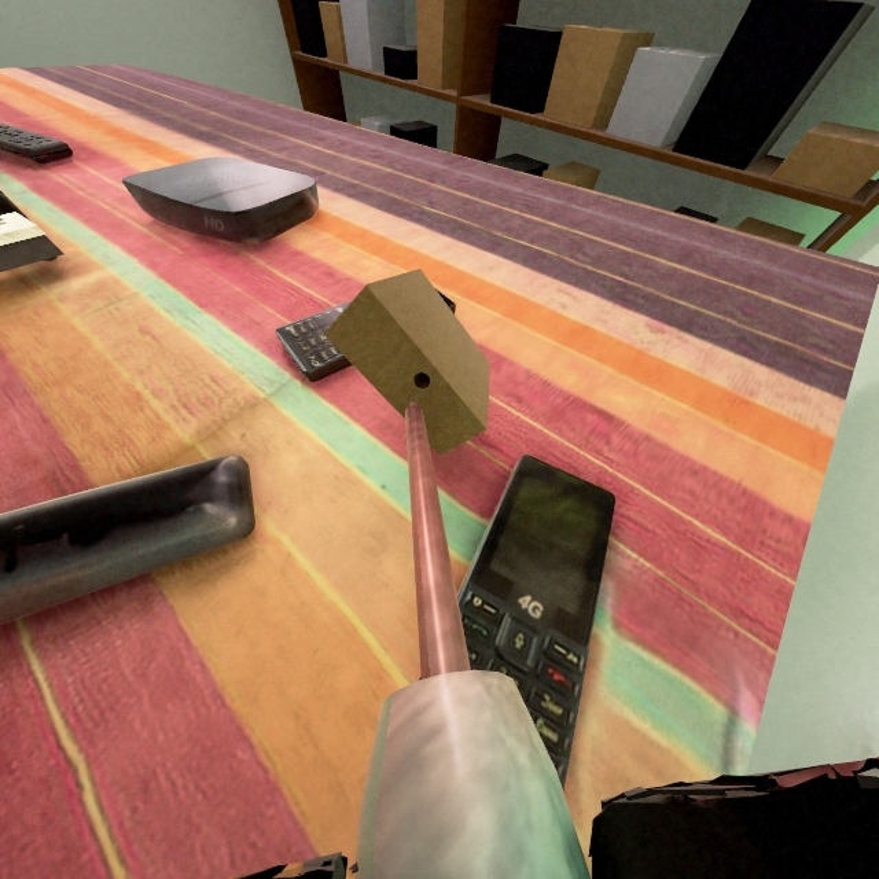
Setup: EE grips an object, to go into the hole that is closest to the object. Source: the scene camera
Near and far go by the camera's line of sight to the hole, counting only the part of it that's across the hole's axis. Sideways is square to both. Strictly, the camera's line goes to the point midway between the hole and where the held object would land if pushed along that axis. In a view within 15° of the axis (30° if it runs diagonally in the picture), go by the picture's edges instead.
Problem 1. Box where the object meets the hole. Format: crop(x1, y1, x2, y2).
crop(330, 290, 530, 490)
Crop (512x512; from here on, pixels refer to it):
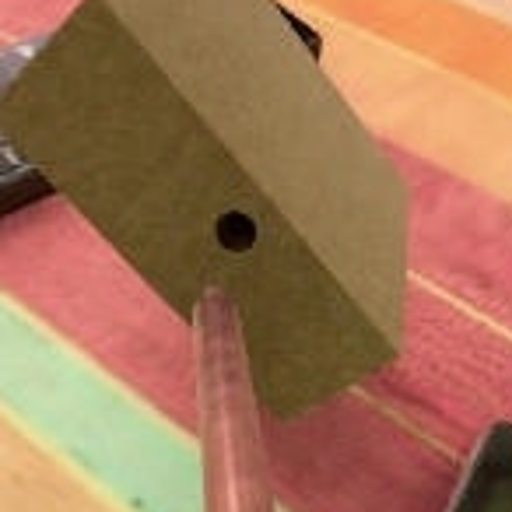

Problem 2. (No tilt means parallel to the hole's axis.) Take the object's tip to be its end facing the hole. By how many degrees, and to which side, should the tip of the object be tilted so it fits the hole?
13.4° to the right

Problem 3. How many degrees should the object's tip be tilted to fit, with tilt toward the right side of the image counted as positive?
13.4°

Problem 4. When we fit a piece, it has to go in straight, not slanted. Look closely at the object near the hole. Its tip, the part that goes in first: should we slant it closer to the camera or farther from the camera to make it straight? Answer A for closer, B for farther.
A

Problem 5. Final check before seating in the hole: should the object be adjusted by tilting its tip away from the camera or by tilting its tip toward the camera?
It should be adjusted by tilting its tip 10.3° toward the camera.

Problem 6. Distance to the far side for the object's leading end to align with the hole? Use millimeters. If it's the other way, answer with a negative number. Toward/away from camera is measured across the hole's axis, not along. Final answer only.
3.4

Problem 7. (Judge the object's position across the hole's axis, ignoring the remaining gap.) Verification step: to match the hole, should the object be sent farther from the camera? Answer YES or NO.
YES

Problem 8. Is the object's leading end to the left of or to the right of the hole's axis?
right

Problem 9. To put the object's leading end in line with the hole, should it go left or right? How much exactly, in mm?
1.0 mm left

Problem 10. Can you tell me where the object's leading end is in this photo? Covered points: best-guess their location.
(213, 295)

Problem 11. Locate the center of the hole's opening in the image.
(235, 232)

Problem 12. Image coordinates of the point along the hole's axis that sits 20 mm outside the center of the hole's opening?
(190, 316)

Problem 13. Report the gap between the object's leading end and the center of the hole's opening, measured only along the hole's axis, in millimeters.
20.5

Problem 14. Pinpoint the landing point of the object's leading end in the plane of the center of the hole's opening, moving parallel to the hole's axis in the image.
(256, 211)

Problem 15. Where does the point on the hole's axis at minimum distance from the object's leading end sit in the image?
(189, 318)
